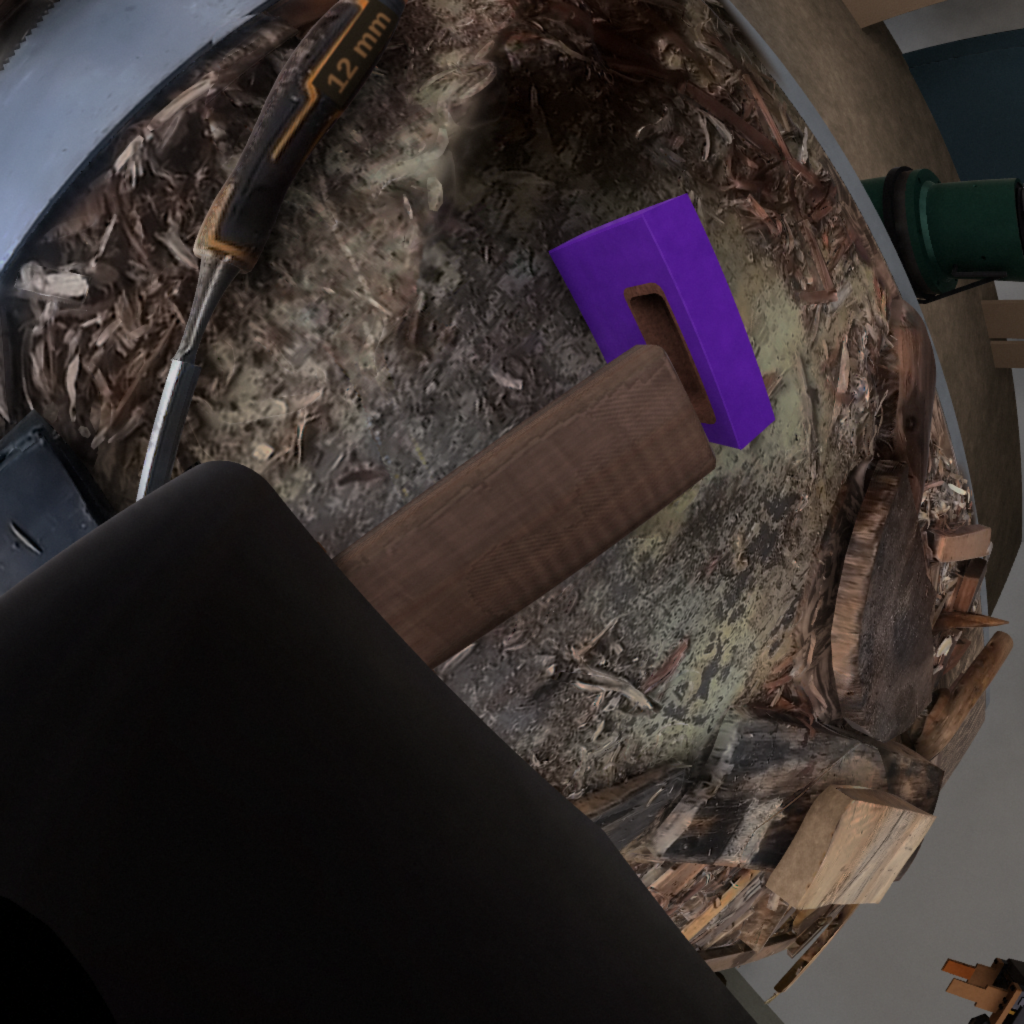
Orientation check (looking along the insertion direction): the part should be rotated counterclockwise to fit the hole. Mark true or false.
False
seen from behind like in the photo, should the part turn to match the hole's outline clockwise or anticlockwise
clockwise
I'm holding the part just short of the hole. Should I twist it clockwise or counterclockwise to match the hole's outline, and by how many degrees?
Clockwise, 2 degrees.
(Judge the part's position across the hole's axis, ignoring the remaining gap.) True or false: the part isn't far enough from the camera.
True
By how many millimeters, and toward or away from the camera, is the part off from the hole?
18 mm toward the camera.
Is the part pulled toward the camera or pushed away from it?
pulled
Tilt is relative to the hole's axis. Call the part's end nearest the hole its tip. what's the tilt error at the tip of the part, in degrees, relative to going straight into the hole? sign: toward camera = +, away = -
+7°
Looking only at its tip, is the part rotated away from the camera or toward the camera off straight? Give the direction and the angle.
Toward the camera, 7°
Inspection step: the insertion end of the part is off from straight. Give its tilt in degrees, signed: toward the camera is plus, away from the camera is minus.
7°
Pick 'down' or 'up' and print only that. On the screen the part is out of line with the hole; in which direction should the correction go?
up
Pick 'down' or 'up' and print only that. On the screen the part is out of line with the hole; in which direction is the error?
down
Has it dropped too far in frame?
Yes
